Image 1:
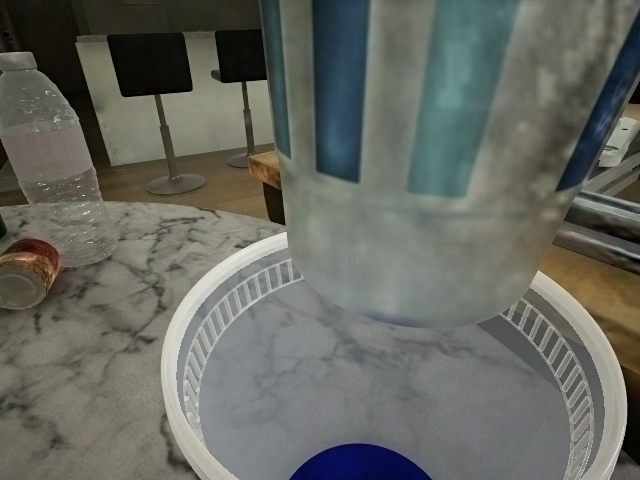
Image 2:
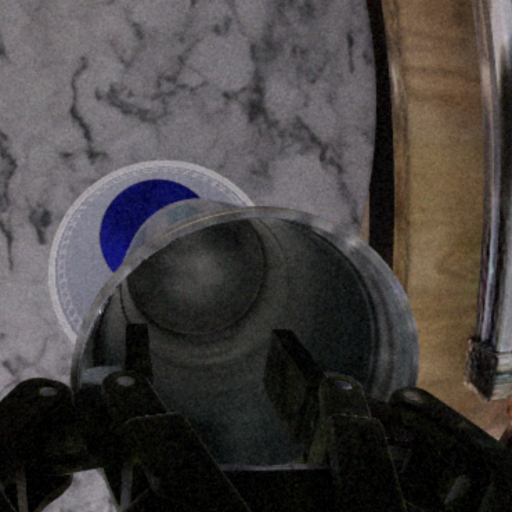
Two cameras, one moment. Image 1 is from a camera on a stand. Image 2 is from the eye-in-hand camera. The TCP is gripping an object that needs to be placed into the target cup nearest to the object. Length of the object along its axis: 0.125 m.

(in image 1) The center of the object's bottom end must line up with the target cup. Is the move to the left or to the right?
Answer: left
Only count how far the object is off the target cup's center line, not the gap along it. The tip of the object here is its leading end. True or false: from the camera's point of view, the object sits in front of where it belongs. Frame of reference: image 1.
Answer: False
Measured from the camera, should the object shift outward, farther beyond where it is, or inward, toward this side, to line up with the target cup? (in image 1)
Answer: Inward
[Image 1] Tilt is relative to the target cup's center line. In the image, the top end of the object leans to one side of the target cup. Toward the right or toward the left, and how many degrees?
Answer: Toward the right, 4°
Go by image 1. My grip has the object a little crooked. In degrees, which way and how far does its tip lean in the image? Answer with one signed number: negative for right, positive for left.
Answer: 4°
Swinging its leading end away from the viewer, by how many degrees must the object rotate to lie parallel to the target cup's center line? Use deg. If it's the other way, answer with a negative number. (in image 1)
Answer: -1
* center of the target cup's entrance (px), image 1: (377, 310)
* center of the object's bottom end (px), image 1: (401, 256)
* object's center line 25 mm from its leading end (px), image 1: (414, 179)
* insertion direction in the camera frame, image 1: [0.03, 0.87, 0.48]
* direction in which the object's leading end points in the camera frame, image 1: [-0.04, 0.86, 0.51]
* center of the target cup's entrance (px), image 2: (164, 278)
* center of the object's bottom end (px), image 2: (196, 268)
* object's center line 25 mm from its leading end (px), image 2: (204, 283)
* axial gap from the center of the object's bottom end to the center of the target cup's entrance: 8.8 mm
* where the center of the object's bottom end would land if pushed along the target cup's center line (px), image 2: (195, 264)
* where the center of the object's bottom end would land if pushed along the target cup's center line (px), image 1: (398, 280)
